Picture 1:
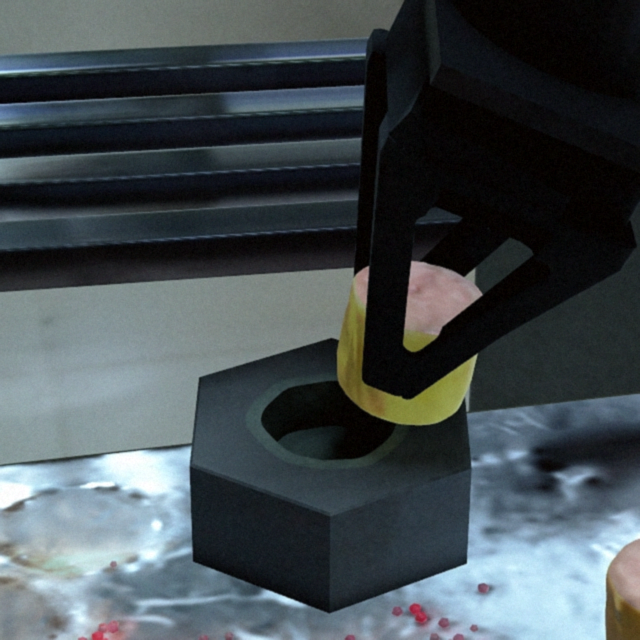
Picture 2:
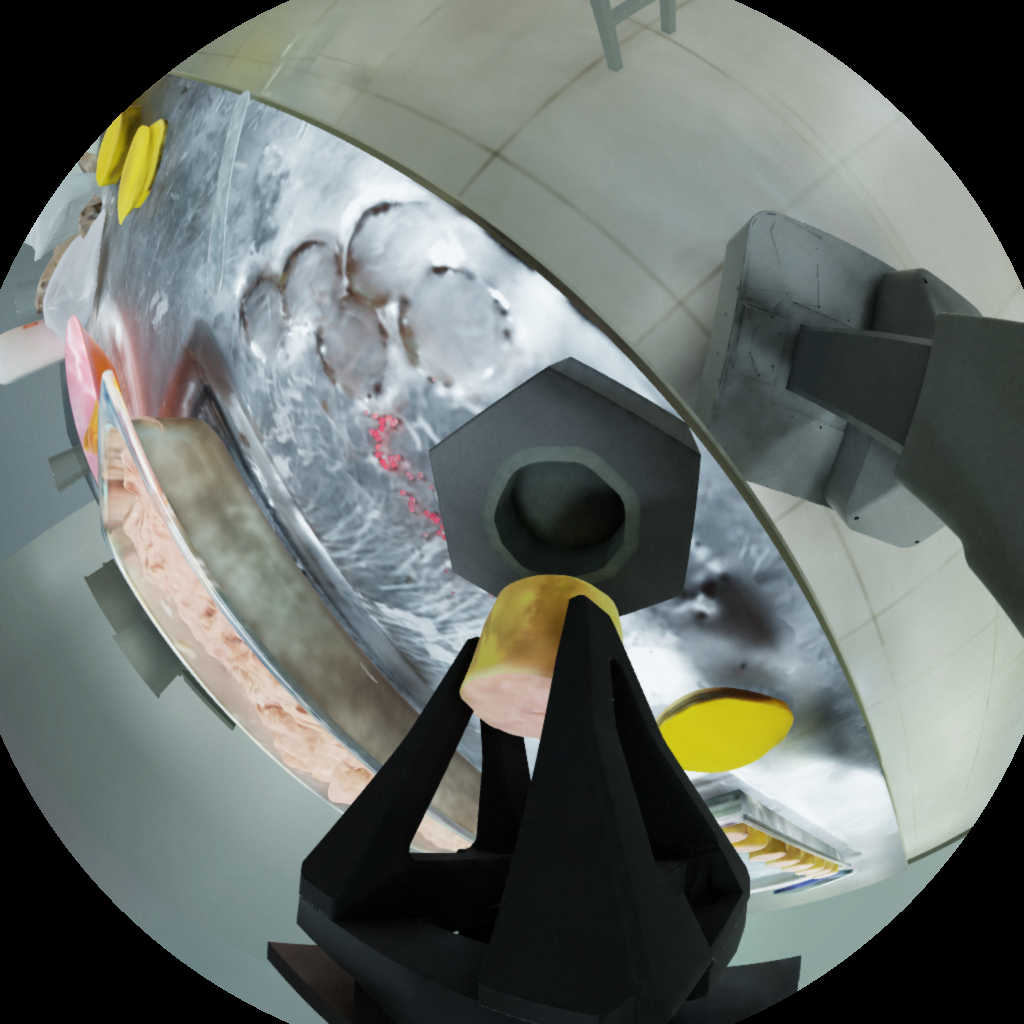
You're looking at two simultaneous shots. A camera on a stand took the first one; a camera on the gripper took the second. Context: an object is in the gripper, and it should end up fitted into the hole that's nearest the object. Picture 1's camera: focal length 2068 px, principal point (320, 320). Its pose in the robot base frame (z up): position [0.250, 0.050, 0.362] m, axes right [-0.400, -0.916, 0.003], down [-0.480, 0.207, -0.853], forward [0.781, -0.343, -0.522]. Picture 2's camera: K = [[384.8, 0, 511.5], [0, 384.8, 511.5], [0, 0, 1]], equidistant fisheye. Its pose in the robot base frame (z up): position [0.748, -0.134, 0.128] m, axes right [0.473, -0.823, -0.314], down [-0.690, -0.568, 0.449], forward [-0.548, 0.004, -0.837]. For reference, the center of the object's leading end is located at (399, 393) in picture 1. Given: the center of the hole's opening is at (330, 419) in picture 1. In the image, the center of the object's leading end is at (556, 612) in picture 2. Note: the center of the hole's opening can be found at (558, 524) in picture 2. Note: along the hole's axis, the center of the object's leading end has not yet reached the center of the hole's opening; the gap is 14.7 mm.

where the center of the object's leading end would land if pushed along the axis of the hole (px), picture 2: (566, 582)
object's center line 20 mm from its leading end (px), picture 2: (546, 672)
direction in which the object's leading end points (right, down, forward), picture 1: [-0.17, 0.85, 0.50]
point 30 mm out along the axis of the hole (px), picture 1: (331, 329)
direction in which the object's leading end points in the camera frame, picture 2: [0.20, -0.57, 0.80]
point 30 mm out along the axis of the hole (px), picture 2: (529, 588)
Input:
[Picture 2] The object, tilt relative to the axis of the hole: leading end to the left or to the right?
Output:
left
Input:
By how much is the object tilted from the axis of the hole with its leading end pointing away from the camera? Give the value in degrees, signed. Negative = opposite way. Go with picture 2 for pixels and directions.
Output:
-6
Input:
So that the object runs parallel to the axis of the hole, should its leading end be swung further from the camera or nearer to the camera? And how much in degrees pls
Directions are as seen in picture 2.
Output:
6° further
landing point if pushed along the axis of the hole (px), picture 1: (398, 437)
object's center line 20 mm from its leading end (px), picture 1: (413, 332)
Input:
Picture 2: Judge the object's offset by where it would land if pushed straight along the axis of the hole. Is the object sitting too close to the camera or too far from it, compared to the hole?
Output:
Too far
